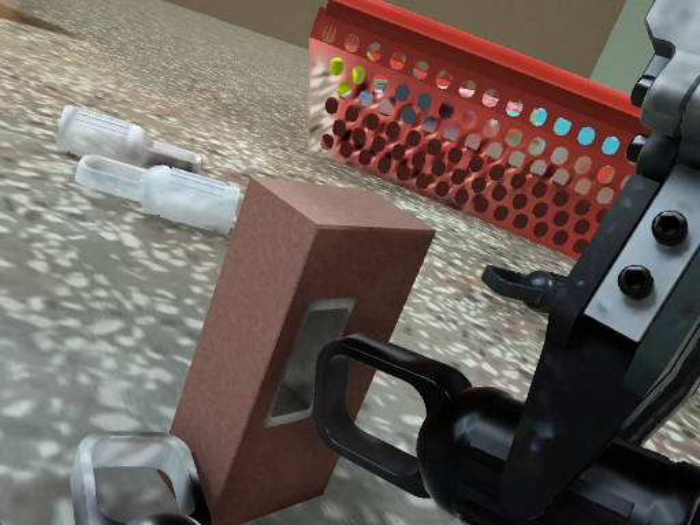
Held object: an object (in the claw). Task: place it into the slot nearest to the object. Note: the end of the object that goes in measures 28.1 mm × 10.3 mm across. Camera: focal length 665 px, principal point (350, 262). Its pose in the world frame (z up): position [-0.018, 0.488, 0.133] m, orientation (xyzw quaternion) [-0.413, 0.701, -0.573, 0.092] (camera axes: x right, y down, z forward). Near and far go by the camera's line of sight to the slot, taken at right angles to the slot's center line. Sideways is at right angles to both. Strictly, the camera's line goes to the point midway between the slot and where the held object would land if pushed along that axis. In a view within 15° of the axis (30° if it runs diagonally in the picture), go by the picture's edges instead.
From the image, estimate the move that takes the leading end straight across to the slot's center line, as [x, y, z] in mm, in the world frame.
[0.0, -0.3, 0.3]

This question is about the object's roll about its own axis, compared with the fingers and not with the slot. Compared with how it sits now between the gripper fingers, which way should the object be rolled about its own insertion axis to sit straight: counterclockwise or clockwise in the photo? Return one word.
clockwise

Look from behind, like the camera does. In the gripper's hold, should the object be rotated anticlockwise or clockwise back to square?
It should be rotated clockwise by 27 degrees.

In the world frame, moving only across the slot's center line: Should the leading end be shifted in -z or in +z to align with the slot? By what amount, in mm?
0.3 mm +z

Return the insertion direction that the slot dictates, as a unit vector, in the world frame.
[1.00, 0.00, 0.00]

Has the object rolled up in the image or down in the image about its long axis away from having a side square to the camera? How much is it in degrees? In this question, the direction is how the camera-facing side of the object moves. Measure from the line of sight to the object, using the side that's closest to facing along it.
32 degrees down

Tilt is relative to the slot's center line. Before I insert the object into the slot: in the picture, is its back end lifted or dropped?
Lifted

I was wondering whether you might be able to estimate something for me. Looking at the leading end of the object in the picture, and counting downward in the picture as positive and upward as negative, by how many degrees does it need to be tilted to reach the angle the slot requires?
-14°

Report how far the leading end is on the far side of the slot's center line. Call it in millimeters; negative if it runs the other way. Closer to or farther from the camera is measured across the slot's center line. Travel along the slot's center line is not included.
-0.1

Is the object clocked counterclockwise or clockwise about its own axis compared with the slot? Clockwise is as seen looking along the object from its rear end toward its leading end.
counterclockwise

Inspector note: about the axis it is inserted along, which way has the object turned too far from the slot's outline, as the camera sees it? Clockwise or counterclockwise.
counterclockwise

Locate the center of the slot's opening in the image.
(309, 363)

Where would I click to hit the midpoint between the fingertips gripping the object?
(533, 508)

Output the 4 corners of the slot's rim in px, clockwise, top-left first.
(309, 310), (349, 307), (309, 409), (269, 418)

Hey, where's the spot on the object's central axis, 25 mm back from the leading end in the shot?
(410, 420)

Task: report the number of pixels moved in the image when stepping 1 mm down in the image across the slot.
4.0

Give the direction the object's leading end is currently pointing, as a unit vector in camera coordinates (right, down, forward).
[-0.76, -0.23, 0.61]

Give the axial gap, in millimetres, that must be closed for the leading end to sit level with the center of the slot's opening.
7.6 mm

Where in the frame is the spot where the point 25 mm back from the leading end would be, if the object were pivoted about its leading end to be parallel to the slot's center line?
(397, 448)

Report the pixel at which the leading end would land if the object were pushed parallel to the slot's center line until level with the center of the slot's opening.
(307, 364)
